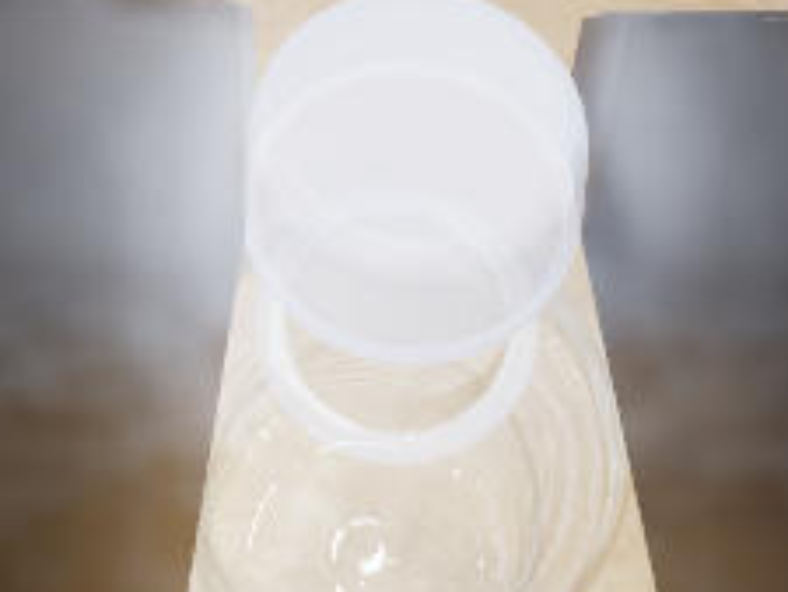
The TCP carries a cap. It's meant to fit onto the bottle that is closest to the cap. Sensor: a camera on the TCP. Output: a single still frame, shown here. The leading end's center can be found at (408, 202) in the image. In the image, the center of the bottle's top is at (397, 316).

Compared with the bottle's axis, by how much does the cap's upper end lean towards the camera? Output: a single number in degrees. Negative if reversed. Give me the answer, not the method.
-6.4

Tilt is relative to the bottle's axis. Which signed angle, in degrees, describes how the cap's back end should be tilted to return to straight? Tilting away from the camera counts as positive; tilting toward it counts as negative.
-6.4°

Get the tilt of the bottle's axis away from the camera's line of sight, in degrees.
16.7°

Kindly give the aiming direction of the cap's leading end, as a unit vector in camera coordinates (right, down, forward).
[-0.04, 0.56, 0.83]

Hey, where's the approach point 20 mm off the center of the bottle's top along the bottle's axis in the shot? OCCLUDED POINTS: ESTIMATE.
(406, 253)

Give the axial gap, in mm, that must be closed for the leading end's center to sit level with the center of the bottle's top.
34 mm

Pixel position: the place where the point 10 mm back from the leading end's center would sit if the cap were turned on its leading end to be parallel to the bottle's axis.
(415, 155)

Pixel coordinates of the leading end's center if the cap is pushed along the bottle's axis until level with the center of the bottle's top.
(392, 321)

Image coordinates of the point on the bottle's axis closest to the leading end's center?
(415, 197)
